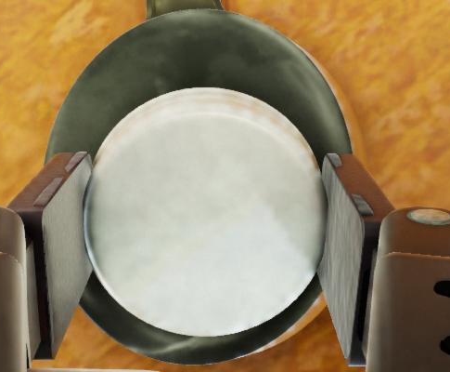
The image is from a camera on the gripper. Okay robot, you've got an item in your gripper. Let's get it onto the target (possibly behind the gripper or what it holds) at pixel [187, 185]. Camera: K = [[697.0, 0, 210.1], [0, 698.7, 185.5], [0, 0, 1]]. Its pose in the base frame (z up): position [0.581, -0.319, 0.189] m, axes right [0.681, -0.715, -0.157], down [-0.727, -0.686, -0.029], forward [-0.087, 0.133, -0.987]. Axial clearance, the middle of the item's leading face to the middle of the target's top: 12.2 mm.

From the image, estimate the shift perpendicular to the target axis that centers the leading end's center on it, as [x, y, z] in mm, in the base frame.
[-1.0, 7.0, 0.0]

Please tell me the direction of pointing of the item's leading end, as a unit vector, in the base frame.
[0.12, 0.33, -0.94]

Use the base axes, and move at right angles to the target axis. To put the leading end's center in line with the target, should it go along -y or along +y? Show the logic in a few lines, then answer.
Move right ≈ -5.8 mm, along [0.69, -0.72, 0.00]
Move toward the bottom of the picture ≈ -4.1 mm, along [-0.72, -0.69, 0.00]
y: -5.8 × -0.72 + -4.1 × -0.69 = 7.0 mm
Answer: +y

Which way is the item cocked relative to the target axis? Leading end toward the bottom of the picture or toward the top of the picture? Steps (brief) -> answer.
Leading end at (205, 205)
10 mm back along its center line: (205, 223)
If it were straight, that would be at (195, 205)
The difference has a component of 18.3 px toward the bottom of the picture
At about 5.81 px/mm, that's 18.3 / 5.81 = 3.1 mm
Its tail end leans asin(3.1 / 10) = 18° that way, so its leading end points toward the top of the picture
Answer: Up

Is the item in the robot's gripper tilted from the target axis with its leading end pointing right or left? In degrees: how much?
9° left

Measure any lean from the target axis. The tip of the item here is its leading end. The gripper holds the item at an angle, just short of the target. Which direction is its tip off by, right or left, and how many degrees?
Left, 9 degrees

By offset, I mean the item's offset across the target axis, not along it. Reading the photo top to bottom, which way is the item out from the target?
Toward the bottom

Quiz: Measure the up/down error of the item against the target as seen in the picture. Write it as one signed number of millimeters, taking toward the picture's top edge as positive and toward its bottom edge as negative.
-4.1 mm

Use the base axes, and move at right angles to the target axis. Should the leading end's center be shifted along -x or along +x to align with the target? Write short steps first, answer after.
Move right ≈ -5.8 mm, along [0.69, -0.72, 0.00]
Move toward the bottom of the picture ≈ -4.1 mm, along [-0.72, -0.69, 0.00]
x: -5.8 × 0.69 + -4.1 × -0.72 = -1.0 mm
Answer: -x

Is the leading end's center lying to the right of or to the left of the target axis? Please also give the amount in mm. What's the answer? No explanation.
5.8 mm right

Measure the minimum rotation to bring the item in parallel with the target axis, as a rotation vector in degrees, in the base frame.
[-19, 7, 0]

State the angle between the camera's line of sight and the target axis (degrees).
11

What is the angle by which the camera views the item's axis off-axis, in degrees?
18

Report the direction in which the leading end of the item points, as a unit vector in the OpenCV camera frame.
[-0.01, -0.29, 0.96]

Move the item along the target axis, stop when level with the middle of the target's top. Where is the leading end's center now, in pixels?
(215, 205)
